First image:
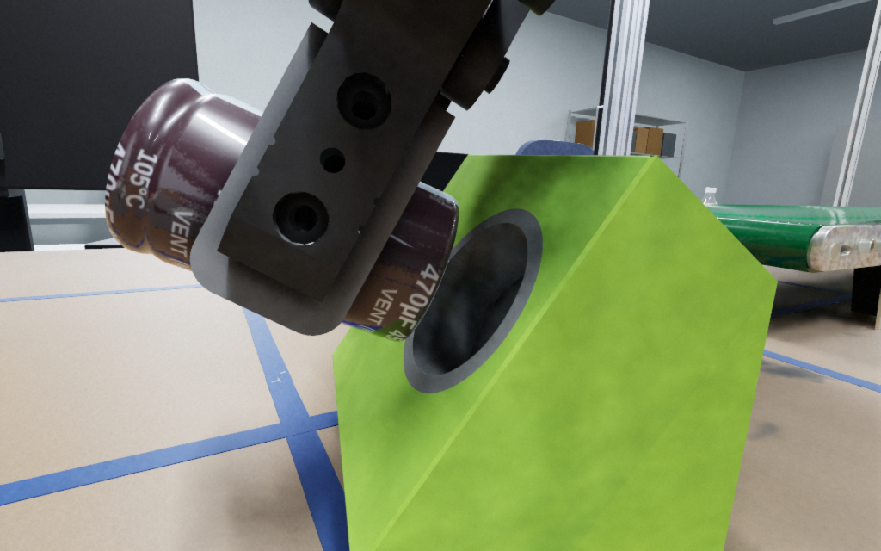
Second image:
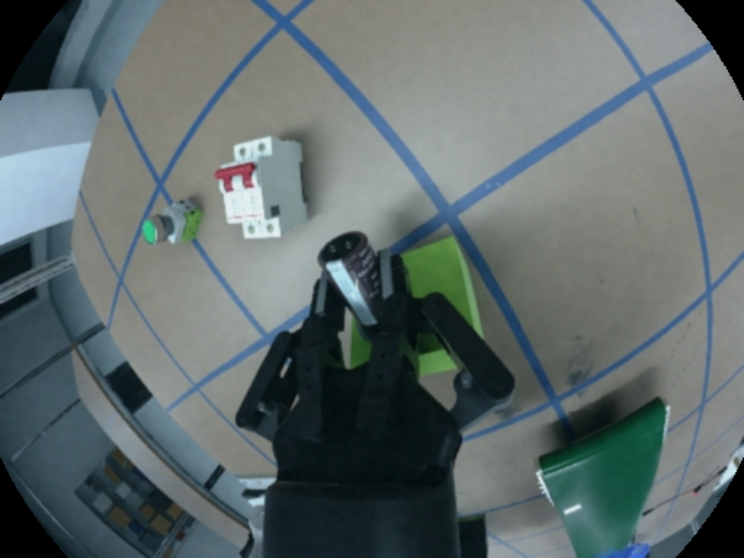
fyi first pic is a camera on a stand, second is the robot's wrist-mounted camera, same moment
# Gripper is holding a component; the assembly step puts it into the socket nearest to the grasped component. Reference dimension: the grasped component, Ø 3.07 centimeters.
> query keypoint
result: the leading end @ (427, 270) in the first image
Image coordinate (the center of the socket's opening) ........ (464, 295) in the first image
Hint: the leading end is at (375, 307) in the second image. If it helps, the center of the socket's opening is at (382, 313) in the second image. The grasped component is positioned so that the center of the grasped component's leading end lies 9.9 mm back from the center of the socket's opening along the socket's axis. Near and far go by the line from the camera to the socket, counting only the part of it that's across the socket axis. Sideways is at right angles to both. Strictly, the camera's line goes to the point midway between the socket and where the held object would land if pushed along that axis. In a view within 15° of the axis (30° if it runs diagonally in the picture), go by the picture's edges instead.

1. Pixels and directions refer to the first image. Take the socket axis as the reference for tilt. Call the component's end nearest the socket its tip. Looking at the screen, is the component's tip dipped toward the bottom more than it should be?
No
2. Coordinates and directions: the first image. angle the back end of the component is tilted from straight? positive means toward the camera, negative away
-8°
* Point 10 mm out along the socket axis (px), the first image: (426, 270)
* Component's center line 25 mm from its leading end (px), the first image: (304, 221)
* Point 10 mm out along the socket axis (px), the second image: (375, 306)
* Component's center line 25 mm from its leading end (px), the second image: (359, 279)
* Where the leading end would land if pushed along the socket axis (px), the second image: (382, 313)
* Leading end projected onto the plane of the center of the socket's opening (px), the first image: (464, 294)
